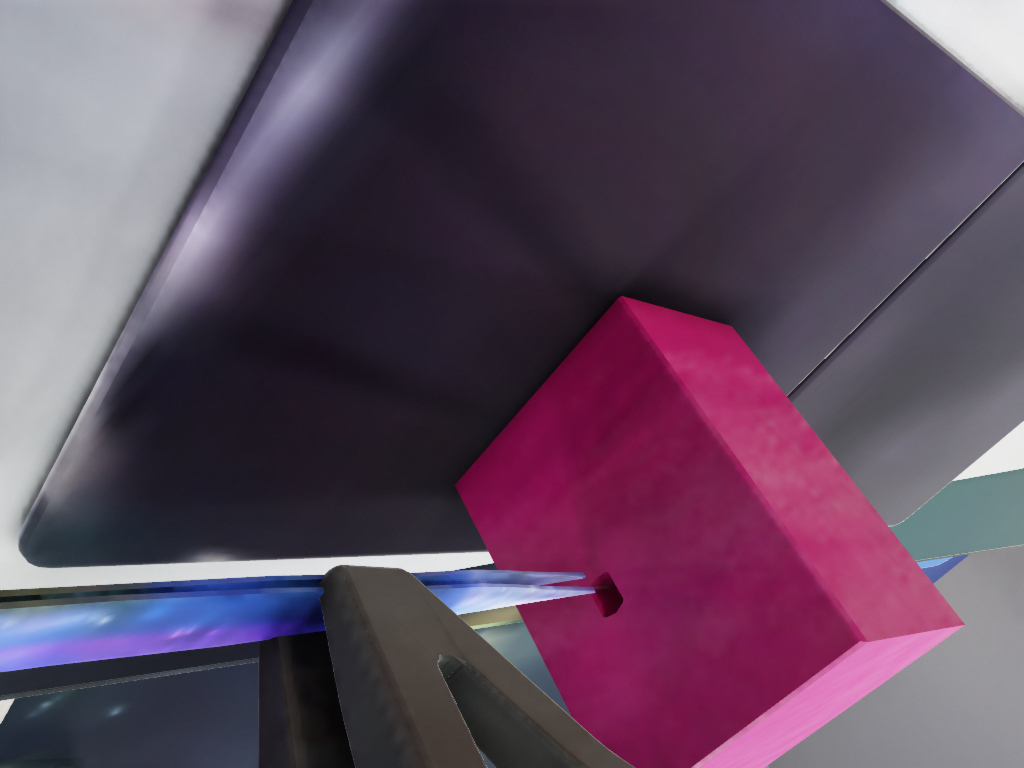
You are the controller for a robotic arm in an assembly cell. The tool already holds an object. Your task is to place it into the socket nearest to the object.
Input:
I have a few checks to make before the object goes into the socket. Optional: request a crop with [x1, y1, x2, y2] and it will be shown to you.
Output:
[420, 440, 670, 690]
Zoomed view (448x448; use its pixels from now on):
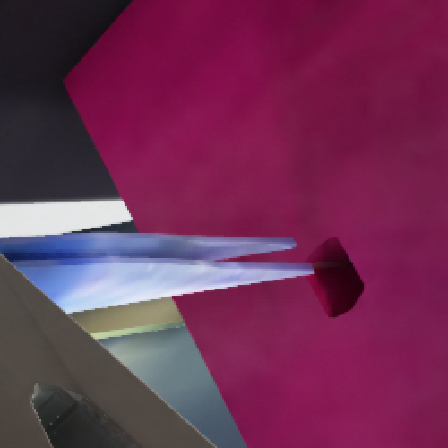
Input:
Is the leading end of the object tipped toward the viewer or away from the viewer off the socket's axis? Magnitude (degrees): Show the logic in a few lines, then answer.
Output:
Leading end at [301, 255]
30 mm back along its center line: [173, 267]
If it were straight, that would be at [95, 267]
The difference has a component of 67.8 px toward the viewer
At about 7.63 px/mm, that's 67.8 / 7.63 = 8.9 mm
Its back end leans asin(8.9 / 30) = 17° that way, so its leading end points away from the viewer
Answer: Away, 17°
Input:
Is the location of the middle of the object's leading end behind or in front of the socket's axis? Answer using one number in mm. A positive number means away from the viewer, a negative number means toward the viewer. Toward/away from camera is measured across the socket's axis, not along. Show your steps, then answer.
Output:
Leading end at [301, 255], socket at [333, 278]
Gap along the axis ≈ 2.4 mm
Pushed straight in, it lands at [315, 255]
Its miss has a component of 15.9 px away from the viewer
Scale that way ≈ 7.32 px/mm
Offset = 15.9 / 7.32 = 2.2 mm
Answer: 2.2
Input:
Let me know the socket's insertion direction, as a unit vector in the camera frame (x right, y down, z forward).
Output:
[0.70, 0.11, 0.71]
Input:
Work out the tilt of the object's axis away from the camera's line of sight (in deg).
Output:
23°
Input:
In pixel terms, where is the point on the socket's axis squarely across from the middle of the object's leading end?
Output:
[319, 279]
